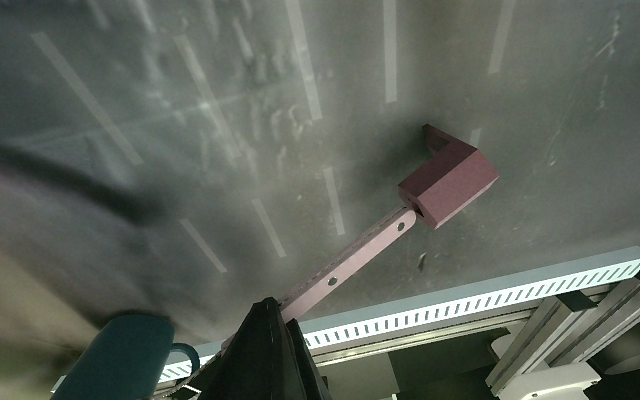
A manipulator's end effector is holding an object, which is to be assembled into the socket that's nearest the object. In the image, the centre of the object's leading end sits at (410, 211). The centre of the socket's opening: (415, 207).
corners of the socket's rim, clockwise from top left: (406, 197), (417, 204), (425, 218), (414, 211)
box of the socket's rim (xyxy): [406, 197, 425, 218]
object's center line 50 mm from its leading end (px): (339, 268)
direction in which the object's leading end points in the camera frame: [0.80, -0.57, 0.17]
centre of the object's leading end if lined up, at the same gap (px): (410, 211)
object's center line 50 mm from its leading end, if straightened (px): (340, 267)
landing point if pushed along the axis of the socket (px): (415, 207)
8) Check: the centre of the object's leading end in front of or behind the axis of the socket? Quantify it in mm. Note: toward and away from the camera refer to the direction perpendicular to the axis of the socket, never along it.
Can't tell exactly from this view: probably between 8.0 mm in front and 2.0 mm behind. A closer look or another angle would help.
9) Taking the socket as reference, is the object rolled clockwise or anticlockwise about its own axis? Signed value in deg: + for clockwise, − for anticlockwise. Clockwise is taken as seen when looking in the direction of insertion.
2
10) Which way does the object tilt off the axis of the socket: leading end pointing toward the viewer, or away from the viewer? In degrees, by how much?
away, 15°
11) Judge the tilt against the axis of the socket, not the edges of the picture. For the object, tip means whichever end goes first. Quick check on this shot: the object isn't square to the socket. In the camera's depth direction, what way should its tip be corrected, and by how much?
Toward the camera, 15°
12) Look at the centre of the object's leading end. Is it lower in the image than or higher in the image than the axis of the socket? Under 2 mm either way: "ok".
ok
